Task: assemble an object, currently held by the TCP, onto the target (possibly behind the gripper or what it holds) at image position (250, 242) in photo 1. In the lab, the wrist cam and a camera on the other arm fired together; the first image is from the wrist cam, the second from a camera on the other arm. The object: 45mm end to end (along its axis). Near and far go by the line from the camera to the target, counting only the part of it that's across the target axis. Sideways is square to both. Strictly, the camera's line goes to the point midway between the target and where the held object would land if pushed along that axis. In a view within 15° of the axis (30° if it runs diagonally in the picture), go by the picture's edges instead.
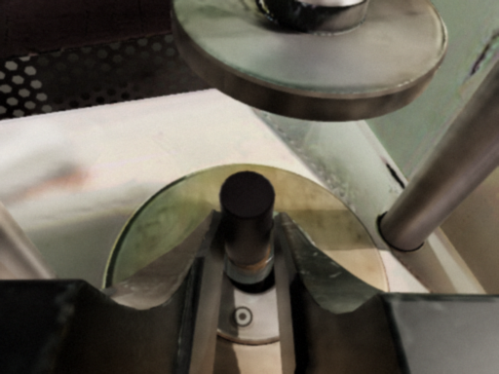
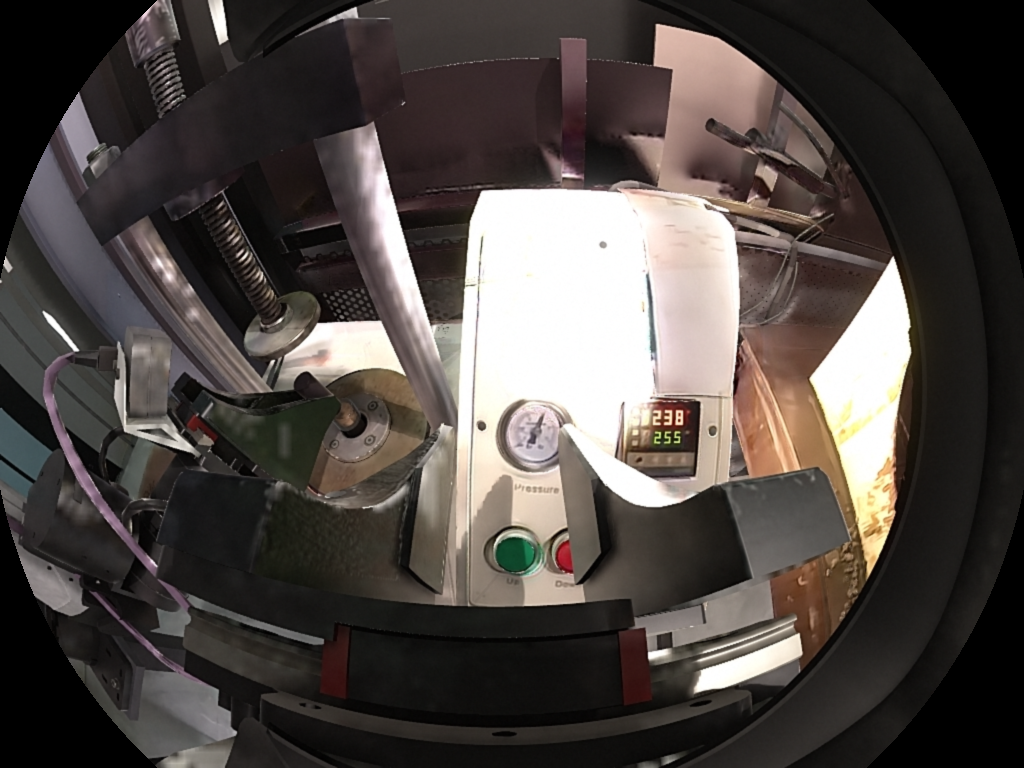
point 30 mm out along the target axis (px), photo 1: (258, 204)
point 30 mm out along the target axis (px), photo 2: (324, 388)
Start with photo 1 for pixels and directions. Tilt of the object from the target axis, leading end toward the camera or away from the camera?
away
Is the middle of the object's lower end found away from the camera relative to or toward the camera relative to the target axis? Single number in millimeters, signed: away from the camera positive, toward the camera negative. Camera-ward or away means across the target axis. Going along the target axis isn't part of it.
-4.6
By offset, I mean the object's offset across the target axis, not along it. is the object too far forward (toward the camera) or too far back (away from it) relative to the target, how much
too far forward, 4.6 mm
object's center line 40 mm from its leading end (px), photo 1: (247, 200)
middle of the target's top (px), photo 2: (340, 409)
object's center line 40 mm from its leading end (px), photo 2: (305, 384)
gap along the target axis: 5.5 mm
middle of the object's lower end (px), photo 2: (333, 408)
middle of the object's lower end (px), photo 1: (247, 245)
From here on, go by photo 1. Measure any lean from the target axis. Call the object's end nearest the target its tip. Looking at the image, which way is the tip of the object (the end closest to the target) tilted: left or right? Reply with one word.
right
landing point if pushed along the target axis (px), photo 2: (336, 412)
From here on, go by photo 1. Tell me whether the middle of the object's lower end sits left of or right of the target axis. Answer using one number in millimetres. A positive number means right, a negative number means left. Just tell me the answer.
-1.1
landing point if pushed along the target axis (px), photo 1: (246, 251)
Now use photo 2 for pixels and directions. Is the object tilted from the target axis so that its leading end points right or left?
right
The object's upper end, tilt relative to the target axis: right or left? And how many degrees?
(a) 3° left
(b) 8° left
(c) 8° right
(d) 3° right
b
